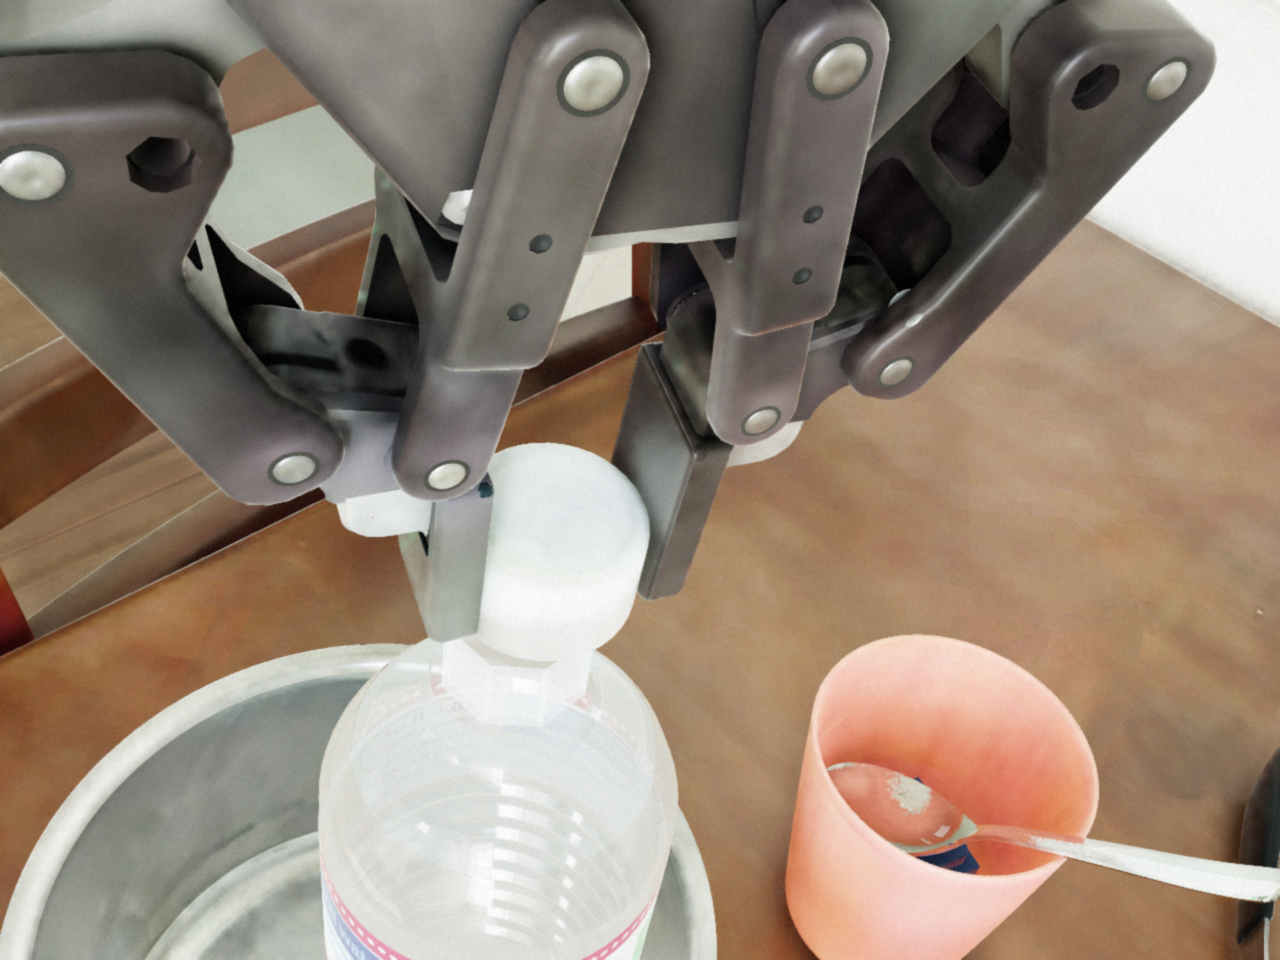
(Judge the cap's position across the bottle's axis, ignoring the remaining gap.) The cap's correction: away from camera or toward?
Toward the camera.

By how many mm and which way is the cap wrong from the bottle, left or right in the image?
2.3 mm right

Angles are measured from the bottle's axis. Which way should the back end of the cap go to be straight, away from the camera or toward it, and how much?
Away from the camera, 6 degrees.

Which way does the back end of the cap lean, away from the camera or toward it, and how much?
Toward the camera, 6 degrees.

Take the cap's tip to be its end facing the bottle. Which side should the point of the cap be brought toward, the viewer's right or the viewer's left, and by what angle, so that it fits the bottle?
The viewer's right, 2°

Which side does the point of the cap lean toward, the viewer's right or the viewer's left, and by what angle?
The viewer's left, 2°
